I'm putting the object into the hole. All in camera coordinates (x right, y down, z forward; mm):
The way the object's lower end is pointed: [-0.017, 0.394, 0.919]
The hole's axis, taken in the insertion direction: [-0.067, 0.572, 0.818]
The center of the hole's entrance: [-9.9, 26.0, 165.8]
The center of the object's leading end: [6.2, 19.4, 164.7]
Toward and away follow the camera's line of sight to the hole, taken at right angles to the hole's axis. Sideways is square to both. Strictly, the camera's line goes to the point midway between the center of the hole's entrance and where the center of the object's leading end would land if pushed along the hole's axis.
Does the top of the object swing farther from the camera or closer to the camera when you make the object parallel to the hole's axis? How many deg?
farther, 12°
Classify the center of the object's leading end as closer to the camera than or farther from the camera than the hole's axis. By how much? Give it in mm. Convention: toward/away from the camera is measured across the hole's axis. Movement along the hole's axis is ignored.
farther, 6.3 mm
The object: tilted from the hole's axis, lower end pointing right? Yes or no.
yes
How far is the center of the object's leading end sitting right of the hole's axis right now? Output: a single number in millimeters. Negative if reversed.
15.2
